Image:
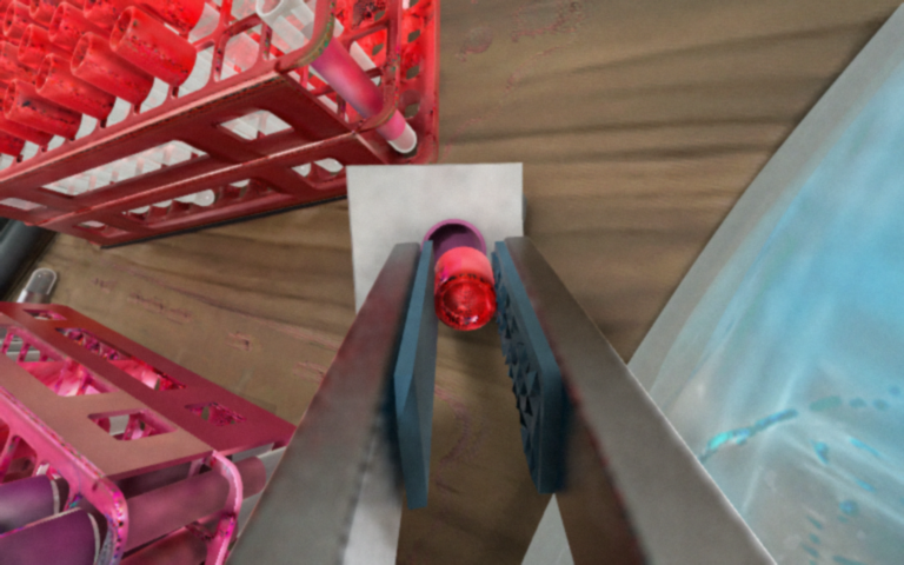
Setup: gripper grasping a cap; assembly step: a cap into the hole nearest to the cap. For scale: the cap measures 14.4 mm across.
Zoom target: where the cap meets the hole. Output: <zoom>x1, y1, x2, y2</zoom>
<zoom>370, 190, 540, 360</zoom>
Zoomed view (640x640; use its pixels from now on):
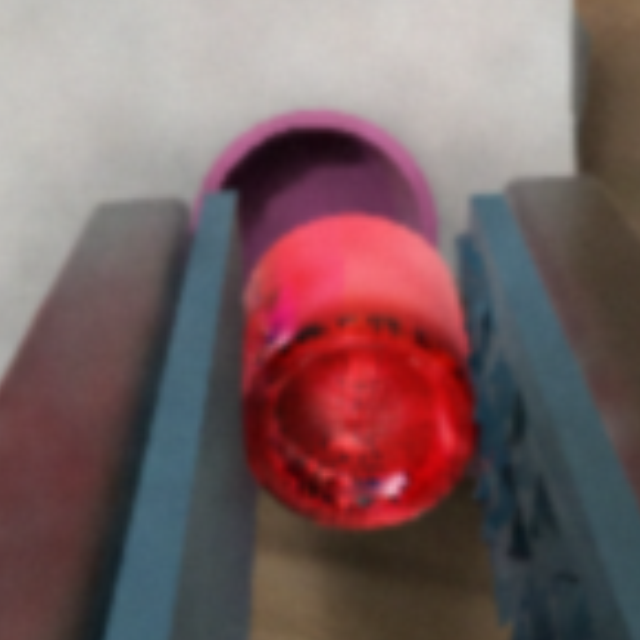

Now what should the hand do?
Swing the cap's rear end 7 degrees to the right and 16 degrees toward the top of the picture, pivoting on its leading end. Move the cap 4 mm toward the top of the picture. Then push it straight in.
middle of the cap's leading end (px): [350, 314]
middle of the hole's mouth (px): [316, 235]
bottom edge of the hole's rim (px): [315, 342]
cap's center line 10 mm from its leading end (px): [355, 381]
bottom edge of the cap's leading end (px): [349, 410]
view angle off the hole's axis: 9 degrees
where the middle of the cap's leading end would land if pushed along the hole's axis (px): [321, 289]
